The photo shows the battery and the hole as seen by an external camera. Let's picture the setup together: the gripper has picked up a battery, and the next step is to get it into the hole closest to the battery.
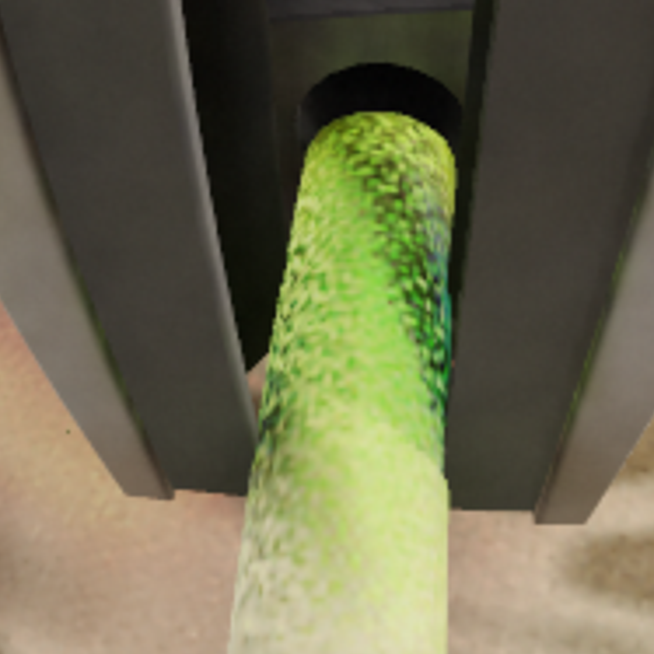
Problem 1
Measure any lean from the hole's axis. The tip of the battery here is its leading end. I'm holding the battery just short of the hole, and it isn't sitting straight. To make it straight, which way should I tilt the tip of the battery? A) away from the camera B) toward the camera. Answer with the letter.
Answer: A
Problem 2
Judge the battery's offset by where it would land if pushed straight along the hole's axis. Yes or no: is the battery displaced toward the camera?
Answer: No
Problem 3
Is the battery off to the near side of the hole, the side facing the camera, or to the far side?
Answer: far
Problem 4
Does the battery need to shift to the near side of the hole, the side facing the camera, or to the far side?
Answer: near
